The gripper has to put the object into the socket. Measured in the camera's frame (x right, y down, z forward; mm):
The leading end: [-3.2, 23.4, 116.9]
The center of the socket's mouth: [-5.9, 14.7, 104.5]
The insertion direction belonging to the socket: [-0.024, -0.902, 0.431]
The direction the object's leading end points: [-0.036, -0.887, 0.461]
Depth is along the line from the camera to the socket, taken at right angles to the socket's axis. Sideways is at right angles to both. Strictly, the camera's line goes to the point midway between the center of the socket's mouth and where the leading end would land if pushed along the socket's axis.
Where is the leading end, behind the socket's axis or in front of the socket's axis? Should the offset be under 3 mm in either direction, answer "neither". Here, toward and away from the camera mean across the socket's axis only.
behind
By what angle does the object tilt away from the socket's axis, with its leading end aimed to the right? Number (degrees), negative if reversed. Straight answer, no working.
-1
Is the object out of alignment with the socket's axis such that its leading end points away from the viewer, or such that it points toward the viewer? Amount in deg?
2° away
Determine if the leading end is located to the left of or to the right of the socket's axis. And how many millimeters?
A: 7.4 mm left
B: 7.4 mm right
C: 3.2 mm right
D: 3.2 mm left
C
